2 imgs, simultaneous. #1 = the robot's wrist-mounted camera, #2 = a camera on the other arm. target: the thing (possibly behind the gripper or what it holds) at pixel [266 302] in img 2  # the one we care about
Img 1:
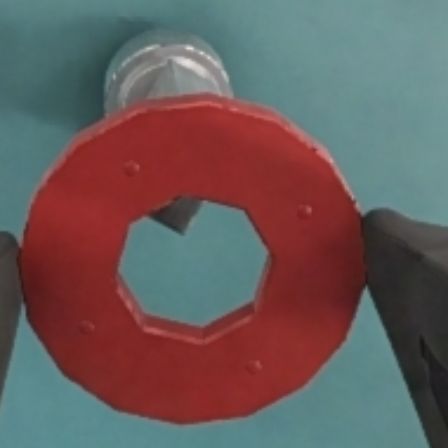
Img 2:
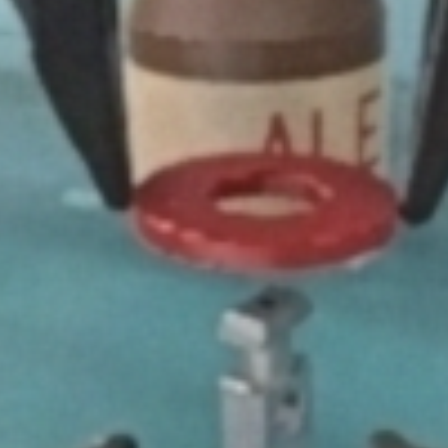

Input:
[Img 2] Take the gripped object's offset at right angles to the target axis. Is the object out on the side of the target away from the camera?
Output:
Yes
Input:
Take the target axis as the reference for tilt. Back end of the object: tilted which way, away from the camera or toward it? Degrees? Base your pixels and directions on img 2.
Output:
Away from the camera, 2°
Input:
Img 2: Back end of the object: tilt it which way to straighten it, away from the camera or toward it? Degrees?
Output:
Toward the camera, 2°
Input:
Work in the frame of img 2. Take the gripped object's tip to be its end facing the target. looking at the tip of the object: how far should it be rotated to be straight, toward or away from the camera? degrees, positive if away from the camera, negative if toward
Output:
+2°
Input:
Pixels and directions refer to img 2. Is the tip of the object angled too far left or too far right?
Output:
Too far left
